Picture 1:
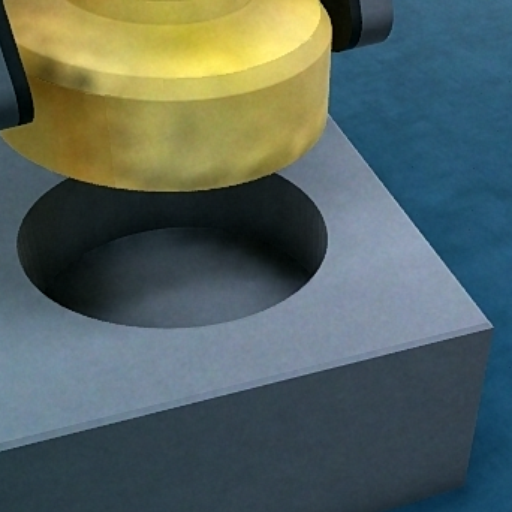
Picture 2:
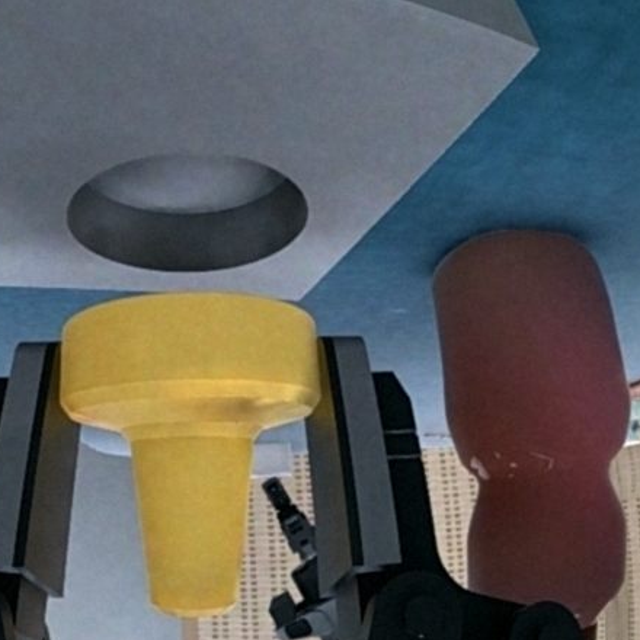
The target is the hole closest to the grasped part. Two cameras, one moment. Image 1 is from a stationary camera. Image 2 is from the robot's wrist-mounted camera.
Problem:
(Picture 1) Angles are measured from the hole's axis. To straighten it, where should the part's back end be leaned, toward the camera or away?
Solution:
It should be leaned away from the camera.
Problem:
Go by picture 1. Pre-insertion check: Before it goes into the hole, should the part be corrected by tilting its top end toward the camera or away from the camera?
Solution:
Its top end should be tilted 3° away from the camera.
